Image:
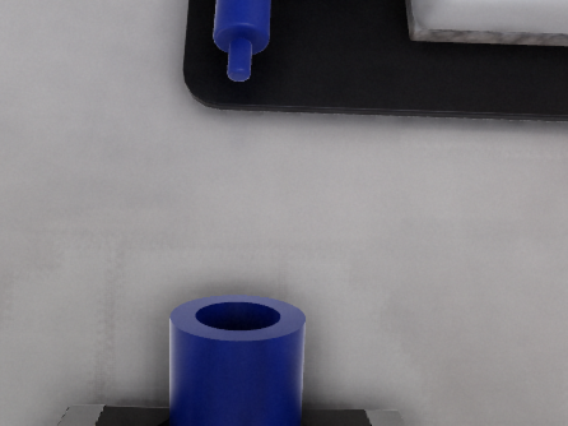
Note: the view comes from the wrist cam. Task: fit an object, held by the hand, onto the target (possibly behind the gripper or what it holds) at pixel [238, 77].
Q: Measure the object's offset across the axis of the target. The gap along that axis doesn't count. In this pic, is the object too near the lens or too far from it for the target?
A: Too near
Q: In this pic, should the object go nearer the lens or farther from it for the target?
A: Farther
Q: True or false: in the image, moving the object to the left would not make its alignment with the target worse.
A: True
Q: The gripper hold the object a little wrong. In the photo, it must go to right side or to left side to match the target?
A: Left side
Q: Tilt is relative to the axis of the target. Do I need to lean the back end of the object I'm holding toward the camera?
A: Yes.
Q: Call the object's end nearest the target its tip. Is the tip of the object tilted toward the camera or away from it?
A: toward
